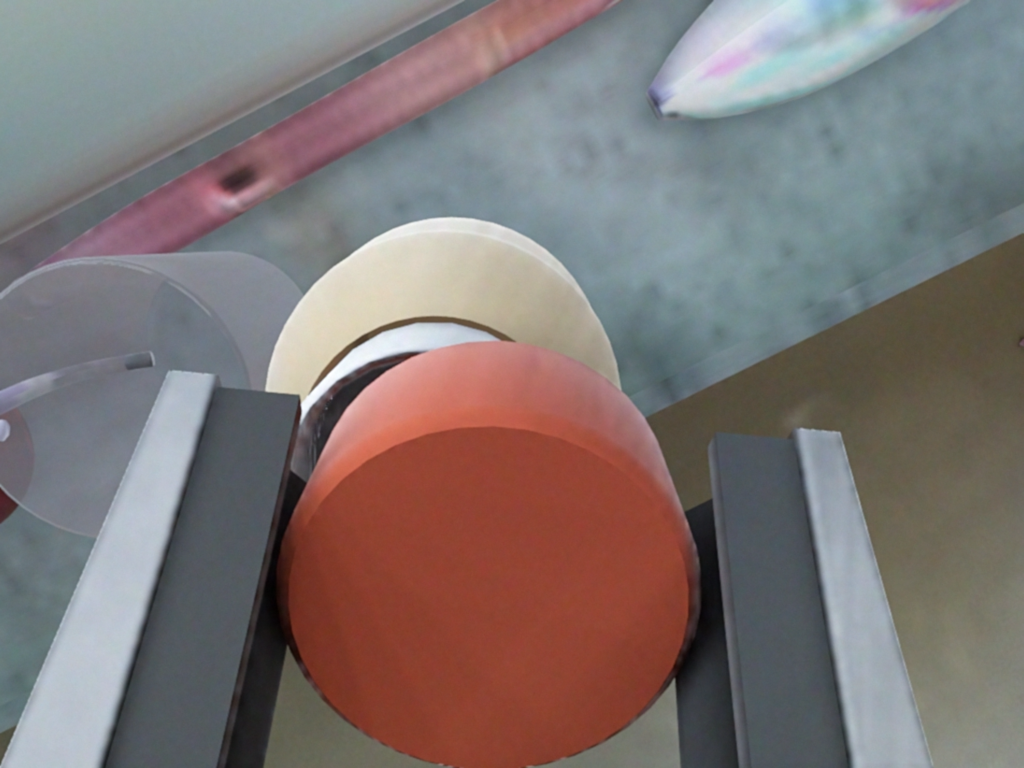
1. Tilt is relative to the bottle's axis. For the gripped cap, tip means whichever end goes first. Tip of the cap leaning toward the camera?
Yes

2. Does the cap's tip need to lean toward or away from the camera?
It needs to lean away from the camera.

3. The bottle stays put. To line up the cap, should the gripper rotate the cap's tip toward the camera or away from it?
Rotate the tip 9° away from the camera.

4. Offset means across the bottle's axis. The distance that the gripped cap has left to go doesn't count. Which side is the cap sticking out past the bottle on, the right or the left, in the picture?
right

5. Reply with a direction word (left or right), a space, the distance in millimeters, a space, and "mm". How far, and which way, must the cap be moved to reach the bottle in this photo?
left 8 mm

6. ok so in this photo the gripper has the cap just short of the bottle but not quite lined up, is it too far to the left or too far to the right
too far to the right
